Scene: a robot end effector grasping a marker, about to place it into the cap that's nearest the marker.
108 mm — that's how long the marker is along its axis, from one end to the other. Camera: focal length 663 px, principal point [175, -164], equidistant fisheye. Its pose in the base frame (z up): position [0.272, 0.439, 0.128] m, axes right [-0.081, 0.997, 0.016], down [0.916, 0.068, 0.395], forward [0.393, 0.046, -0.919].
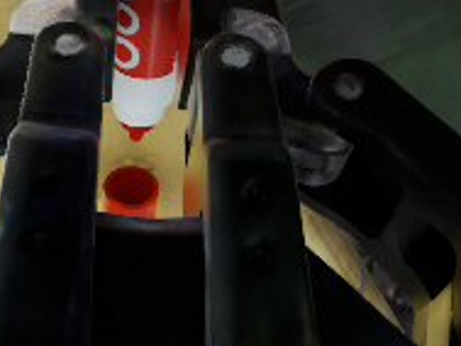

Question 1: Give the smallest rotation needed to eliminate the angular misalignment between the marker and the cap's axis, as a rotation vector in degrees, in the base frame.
[0, 5, 1]
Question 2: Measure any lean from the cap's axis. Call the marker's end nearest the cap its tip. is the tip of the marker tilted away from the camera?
no
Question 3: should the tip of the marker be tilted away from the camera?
yes
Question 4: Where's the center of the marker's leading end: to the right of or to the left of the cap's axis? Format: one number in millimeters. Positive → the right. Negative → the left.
0
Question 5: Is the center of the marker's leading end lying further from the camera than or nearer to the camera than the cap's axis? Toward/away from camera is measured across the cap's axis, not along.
nearer
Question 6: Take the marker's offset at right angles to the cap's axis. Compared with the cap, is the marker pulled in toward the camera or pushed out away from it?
Pulled in
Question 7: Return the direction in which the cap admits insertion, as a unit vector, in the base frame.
[1.00, 0.00, 0.00]
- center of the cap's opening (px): [131, 186]
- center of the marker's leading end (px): [135, 137]
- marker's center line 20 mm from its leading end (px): [141, 80]
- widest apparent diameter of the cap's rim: 47 px
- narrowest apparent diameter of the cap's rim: 36 px
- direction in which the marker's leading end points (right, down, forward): [-0.10, 0.94, 0.32]
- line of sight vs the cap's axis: 36°
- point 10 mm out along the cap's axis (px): [132, 166]
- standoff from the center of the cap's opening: 28 mm
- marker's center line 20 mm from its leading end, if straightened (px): [139, 84]
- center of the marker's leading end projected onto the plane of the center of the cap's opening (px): [131, 197]
